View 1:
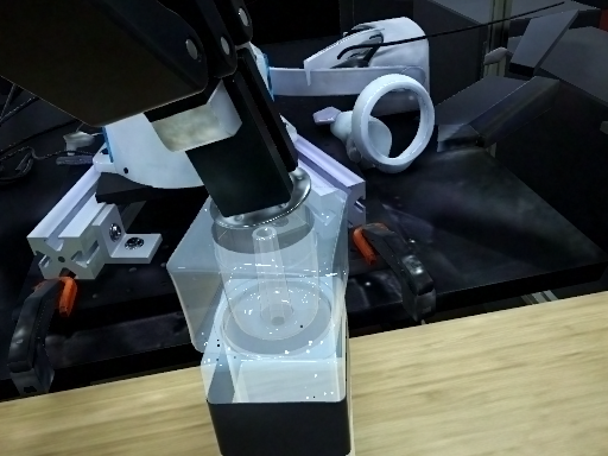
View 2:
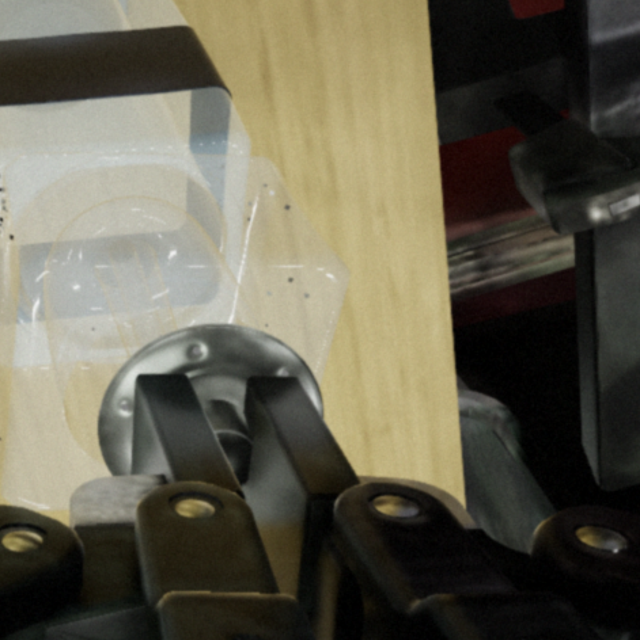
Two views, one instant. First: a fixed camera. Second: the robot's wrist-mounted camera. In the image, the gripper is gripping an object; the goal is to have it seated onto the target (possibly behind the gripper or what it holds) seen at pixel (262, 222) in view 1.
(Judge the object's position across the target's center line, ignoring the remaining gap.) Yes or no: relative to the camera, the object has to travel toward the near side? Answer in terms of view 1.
Yes

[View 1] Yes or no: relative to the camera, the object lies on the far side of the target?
Yes

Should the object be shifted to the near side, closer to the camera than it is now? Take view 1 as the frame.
Yes

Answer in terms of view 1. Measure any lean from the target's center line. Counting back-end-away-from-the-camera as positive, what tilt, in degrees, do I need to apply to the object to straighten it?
3.1 degrees

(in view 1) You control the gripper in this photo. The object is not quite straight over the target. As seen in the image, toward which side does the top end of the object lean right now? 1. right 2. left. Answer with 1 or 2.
2
